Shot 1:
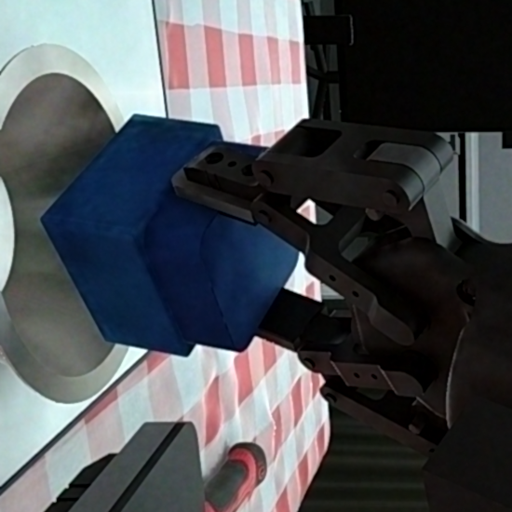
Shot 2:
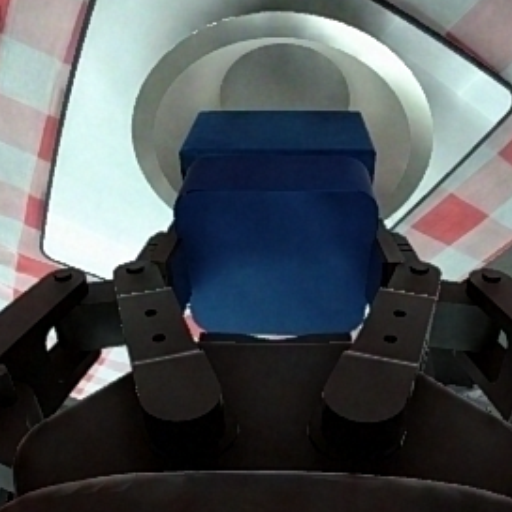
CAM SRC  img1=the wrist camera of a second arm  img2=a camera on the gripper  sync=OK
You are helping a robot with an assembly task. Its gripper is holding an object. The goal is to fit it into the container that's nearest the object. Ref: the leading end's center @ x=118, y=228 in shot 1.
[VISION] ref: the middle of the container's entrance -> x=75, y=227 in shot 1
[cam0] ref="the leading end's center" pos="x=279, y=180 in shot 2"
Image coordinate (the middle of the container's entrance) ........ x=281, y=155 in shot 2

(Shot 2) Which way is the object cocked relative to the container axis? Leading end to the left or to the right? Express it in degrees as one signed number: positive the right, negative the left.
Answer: -1
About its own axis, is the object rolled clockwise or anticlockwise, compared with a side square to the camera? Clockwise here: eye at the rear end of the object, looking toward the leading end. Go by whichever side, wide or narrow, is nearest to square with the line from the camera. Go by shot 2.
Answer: Anticlockwise
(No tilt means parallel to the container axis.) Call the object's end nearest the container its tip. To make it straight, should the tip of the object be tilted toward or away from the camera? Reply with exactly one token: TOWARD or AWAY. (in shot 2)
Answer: TOWARD
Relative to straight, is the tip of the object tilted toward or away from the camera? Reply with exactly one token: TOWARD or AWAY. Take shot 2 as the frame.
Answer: AWAY
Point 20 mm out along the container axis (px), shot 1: x=126, y=227
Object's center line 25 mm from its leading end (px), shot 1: x=175, y=237
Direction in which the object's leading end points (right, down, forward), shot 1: [-0.96, -0.17, 0.22]
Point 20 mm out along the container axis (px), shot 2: x=279, y=186
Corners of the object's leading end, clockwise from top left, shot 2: x=197, y=109, x=361, y=109, x=350, y=241, x=211, y=241
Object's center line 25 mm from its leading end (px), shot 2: x=278, y=213
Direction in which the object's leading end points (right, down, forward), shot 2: [-0.01, -0.51, 0.86]
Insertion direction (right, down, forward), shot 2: [0.02, -0.70, 0.71]
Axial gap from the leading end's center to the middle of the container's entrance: 17.2 mm
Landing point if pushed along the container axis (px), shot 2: x=281, y=154
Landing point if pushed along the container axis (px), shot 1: x=74, y=228
